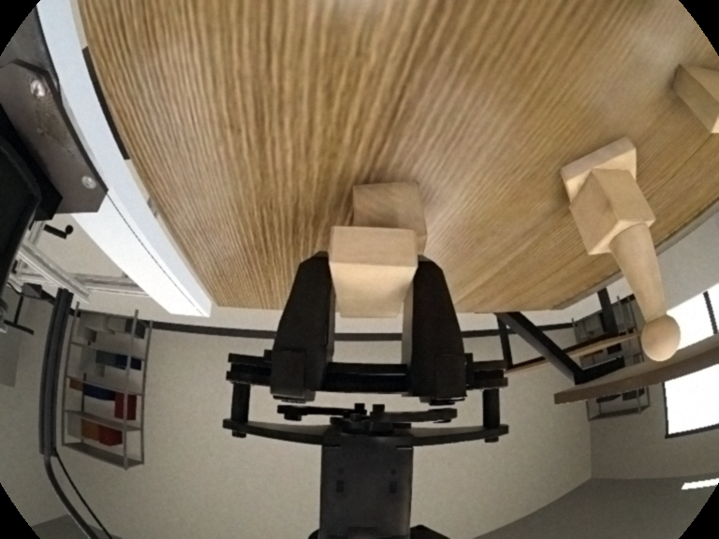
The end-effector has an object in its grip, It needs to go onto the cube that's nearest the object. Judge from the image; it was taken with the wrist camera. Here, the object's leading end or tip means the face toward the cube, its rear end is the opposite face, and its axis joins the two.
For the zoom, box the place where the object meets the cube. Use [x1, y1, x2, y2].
[290, 160, 480, 350]
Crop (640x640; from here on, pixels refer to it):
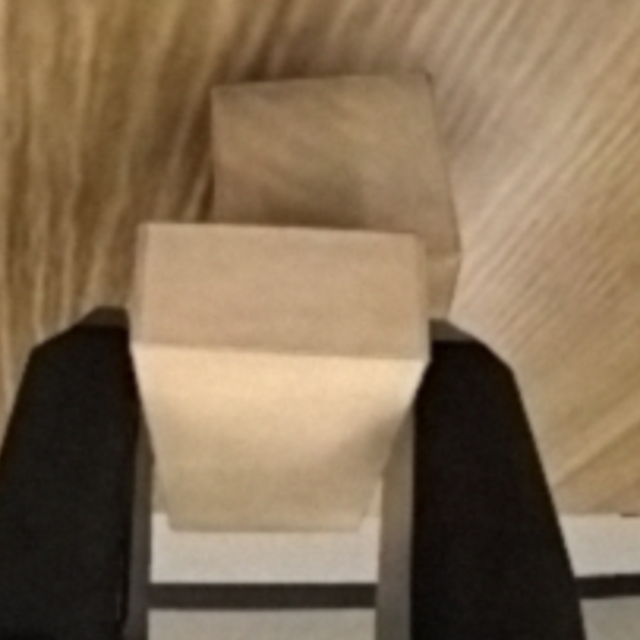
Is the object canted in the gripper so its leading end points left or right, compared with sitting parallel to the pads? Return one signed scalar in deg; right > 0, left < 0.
0
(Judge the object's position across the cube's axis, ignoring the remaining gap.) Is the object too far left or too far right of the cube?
left
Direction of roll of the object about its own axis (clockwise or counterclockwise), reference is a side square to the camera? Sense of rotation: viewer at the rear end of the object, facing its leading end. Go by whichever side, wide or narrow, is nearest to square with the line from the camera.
Clockwise
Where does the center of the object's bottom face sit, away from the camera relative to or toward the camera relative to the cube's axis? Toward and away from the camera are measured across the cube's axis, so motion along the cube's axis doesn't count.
Toward
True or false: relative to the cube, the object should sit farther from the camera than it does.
True
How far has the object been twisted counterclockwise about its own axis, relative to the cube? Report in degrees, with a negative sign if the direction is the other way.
-5
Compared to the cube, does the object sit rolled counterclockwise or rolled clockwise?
Clockwise
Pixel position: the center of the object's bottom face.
[271, 357]
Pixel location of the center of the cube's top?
[339, 324]
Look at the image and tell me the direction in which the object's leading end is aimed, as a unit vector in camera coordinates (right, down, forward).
[0.03, -0.90, 0.43]
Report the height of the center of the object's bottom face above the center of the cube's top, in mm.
4.8 mm
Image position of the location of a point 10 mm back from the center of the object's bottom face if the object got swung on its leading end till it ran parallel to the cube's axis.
[276, 431]
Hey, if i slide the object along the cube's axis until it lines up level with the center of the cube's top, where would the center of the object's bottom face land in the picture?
[269, 324]
